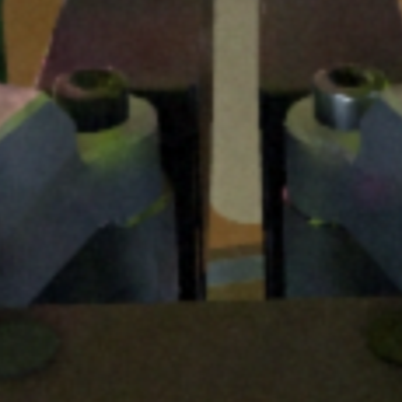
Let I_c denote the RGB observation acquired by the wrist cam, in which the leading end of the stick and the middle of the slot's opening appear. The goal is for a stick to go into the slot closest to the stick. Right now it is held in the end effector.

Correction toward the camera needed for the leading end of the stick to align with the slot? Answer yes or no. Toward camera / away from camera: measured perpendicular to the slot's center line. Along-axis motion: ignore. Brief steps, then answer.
Leading end at (244, 219), slot at (245, 269)
Gap along the axis ≈ 7.7 mm
Pushed straight in, it lands at (244, 255)
Its miss has a component of 13.5 px away from the camera
Scale that way ≈ 5.57 px/mm
Offset = 13.5 / 5.57 = 2.4 mm
Final answer: Yes

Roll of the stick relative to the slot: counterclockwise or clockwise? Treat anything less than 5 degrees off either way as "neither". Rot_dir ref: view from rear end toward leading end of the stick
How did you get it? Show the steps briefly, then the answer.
Across its leading end, its midline runs from (219, 216) to (270, 222)
Matched to the slot, that would run from (218, 223) to (270, 216)
So it's rolled about 19° clockwise
Final answer: Clockwise

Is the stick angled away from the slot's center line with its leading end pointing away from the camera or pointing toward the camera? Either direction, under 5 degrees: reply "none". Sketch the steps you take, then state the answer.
If it were straight, the stick would be seen about 41° from end-on
It's seen about 44° from end-on
Its rear end leans 44 - 41 = 3° away from the camera, so its leading end points toward the camera
Final answer: none
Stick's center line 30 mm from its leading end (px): (240, 52)
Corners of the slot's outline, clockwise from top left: (204, 263), (283, 253), (287, 274), (207, 285)
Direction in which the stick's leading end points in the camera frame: [0.02, 0.85, 0.52]
